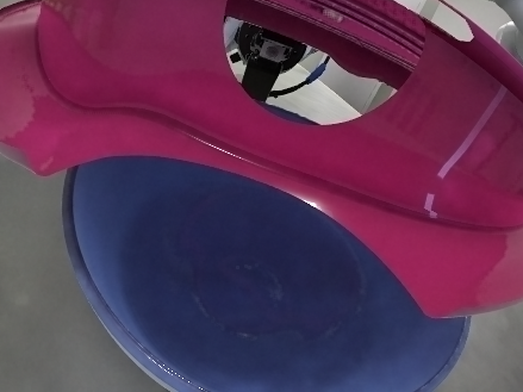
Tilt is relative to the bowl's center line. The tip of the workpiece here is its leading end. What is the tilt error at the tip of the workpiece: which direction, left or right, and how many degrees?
Right, 1.6°

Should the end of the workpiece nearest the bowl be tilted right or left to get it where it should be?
left

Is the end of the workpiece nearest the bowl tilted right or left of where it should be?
right

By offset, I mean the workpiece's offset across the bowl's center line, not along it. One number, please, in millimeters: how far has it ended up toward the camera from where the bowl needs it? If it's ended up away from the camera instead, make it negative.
-11.9 mm

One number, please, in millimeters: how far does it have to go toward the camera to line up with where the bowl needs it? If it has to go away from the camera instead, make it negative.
+11.9 mm

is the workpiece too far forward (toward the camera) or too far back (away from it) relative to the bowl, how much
too far back, 11.9 mm

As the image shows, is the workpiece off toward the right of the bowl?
No
